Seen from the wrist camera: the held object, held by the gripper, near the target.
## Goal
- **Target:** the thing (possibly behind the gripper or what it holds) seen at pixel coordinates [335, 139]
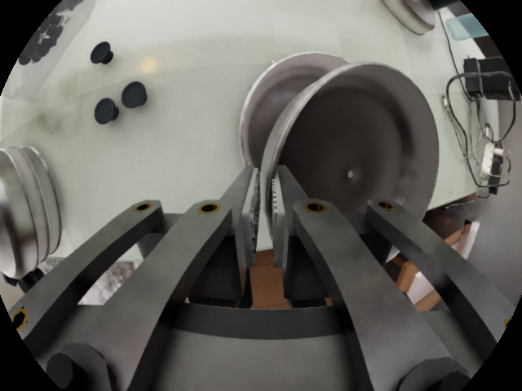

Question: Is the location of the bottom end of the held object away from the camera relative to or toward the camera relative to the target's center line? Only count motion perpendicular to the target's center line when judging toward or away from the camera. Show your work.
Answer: Leading end at [349, 173], target at [335, 139]
Gap along the axis ≈ 14.2 mm
Pushed straight in, it lands at [339, 171]
Its miss has a component of 7.4 px away from the camera
Scale that way ≈ 0.96 px/mm
Offset = 7.4 / 0.96 = 7.7 mm
Answer: Away
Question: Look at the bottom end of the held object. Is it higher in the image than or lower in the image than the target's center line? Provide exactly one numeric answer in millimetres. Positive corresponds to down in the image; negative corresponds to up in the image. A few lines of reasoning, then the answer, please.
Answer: Leading end at [349, 173], target at [335, 139]
Gap along the axis ≈ 14.2 mm
Pushed straight in, it lands at [339, 171]
Its miss has a component of 31.0 px down in the image
Scale that way ≈ 1.18 px/mm
Offset = 31.0 / 1.18 = 26.3 mm
Answer: +26.3
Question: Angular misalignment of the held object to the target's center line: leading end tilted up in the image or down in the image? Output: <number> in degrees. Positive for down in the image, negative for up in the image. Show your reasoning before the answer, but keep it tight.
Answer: Leading end at [349, 173]
30 mm back along its center line: [375, 185]
If it were straight, that would be at [375, 181]
The difference has a component of 4.7 px down in the image
At about 1.48 px/mm, that's 4.7 / 1.48 = 3.2 mm
Its rear end leans asin(3.2 / 30) = 6° that way, so its leading end points up in the image
Answer: -6
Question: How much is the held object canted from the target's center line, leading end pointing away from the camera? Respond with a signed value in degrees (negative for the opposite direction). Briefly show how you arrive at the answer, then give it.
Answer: Leading end at [349, 173]
30 mm back along its center line: [375, 185]
If it were straight, that would be at [375, 181]
The difference has a component of 0.8 px away from the camera
At about 0.98 px/mm, that's 0.8 / 0.98 = 0.8 mm
Its rear end leans asin(0.8 / 30) = 2° that way, so its leading end points toward the camera
Answer: -2
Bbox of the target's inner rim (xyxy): [243, 53, 392, 225]
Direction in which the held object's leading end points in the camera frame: [-0.22, -0.36, 0.91]
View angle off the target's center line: 34°
